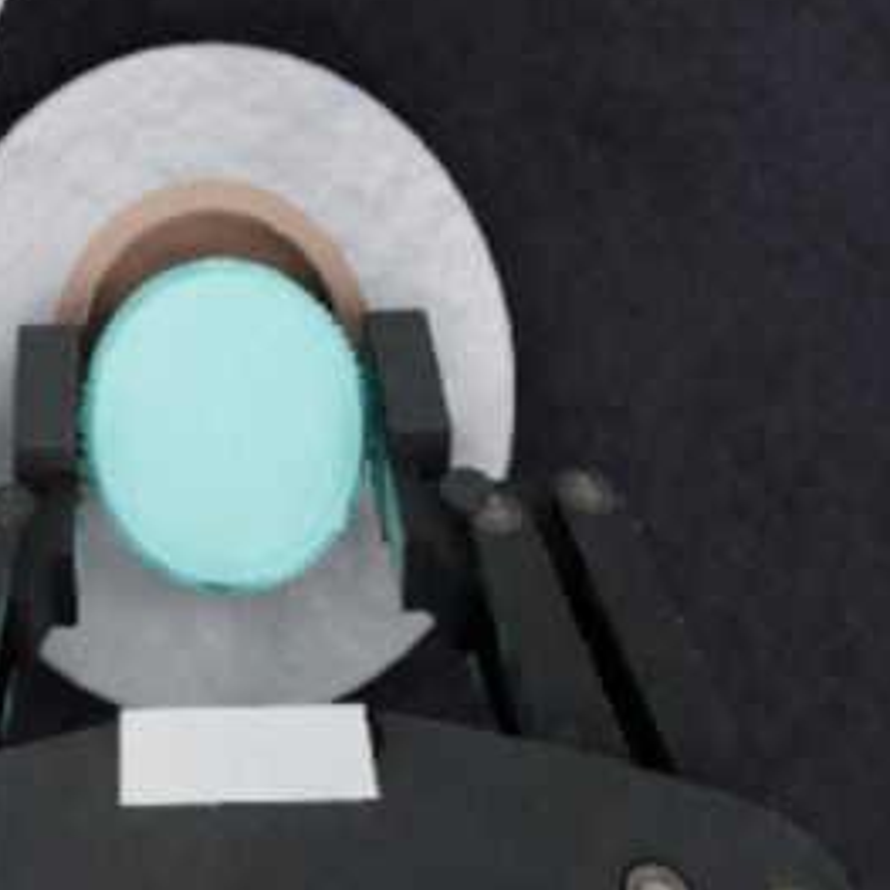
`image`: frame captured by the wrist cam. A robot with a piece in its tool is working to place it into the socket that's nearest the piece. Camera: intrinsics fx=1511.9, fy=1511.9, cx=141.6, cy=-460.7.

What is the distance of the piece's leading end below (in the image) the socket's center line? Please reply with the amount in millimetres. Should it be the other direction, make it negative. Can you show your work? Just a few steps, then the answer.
Leading end at (223, 413), socket at (213, 356)
Gap along the axis ≈ 8.9 mm
Pushed straight in, it lands at (221, 406)
Its miss has a component of 50.6 px toward the bottom of the picture
Scale that way ≈ 8.88 px/mm
Offset = 50.6 / 8.88 = 5.7 mm
So: +5.7
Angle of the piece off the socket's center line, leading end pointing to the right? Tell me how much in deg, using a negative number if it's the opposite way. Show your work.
Leading end at (223, 413)
10 mm back along its center line: (226, 419)
If it were straight, that would be at (225, 422)
The difference has a component of 0.8 px to the right
At about 8.59 px/mm, that's 0.8 / 8.59 = 0.1 mm
Its rear end leans asin(0.1 / 10) = 1° that way, so its leading end points to the left
So: -1
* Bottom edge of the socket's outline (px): (215, 514)
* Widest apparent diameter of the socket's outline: 305 px
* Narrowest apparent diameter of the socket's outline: 268 px
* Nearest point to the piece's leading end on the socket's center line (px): (214, 360)
